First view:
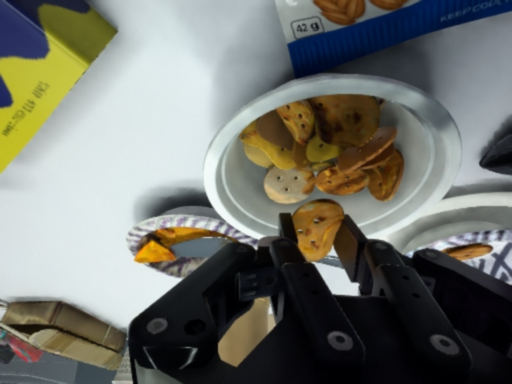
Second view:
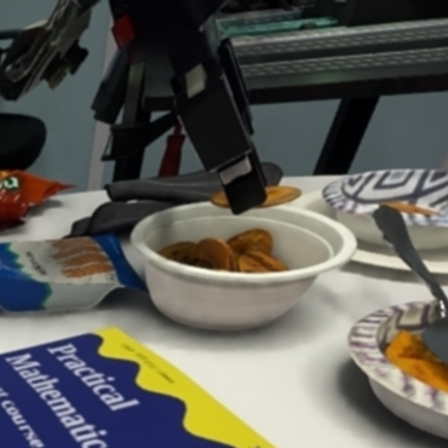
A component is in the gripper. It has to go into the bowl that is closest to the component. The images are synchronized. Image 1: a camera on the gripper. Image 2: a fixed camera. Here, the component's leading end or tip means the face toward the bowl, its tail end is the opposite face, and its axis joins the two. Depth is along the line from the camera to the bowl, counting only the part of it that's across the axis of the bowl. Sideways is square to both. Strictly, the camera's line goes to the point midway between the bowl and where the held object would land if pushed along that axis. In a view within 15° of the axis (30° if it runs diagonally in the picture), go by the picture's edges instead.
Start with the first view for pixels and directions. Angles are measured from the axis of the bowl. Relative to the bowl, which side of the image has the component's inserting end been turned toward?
Right
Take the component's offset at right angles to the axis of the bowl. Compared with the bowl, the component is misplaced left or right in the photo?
Left
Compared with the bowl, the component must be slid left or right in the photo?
Right
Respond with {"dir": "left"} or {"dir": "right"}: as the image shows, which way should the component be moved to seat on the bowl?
{"dir": "right"}
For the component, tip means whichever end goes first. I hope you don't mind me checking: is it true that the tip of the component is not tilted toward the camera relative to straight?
Yes
